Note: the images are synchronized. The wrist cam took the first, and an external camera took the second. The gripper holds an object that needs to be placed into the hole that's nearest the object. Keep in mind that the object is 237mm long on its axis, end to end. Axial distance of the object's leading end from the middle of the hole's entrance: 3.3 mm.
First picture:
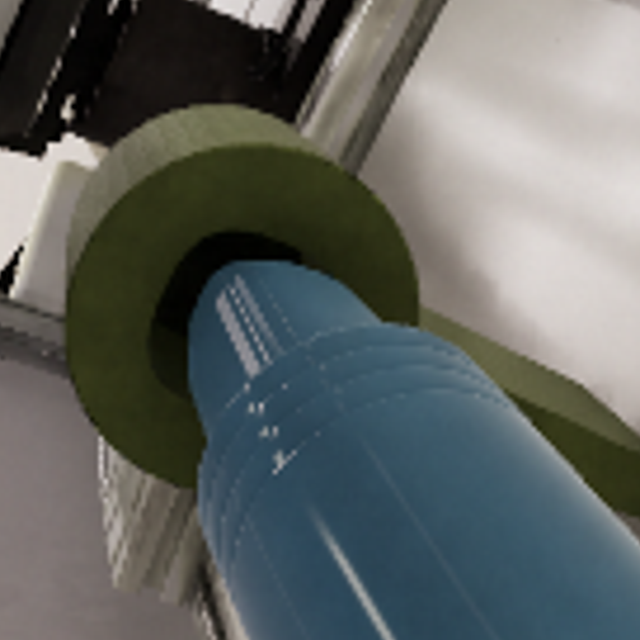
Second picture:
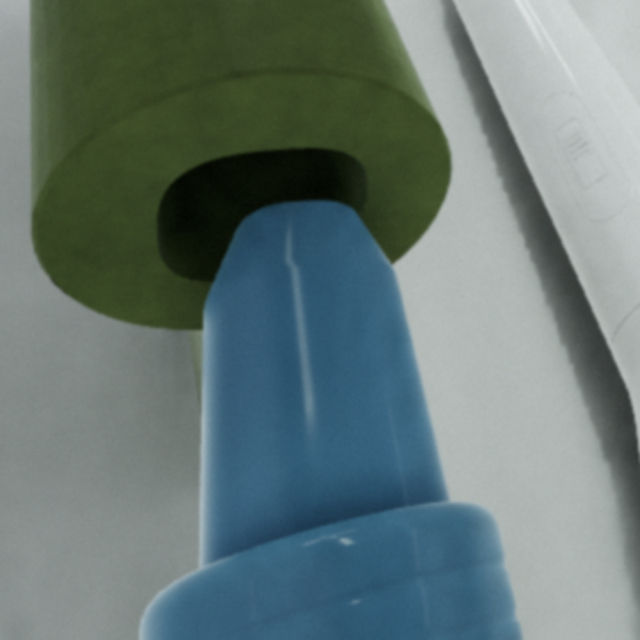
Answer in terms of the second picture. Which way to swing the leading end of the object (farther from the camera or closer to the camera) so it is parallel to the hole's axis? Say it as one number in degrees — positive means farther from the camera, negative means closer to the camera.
8.4
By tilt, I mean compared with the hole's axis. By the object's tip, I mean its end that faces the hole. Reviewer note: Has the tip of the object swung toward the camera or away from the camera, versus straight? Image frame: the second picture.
The tip has swung 8.4° toward the camera.
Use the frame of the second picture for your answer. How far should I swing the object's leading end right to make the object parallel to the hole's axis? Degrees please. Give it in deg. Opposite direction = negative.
-7.0
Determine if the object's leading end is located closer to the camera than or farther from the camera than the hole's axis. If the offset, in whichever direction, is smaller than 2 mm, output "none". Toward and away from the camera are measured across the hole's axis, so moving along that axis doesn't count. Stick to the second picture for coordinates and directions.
none
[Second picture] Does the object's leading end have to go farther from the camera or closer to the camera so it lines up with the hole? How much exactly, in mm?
0.3 mm closer
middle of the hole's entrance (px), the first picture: (246, 328)
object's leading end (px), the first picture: (256, 316)
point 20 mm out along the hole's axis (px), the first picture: (270, 381)
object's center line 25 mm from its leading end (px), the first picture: (317, 414)
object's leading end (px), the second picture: (295, 234)
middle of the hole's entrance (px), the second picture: (267, 218)
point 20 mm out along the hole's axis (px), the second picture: (302, 361)
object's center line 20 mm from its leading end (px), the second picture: (313, 398)
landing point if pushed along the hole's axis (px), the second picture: (290, 214)
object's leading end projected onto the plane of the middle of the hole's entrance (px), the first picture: (253, 308)
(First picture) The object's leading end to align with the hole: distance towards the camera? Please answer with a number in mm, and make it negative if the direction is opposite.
-1.9
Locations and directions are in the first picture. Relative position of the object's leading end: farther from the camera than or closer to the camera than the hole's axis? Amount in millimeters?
1.9 mm closer
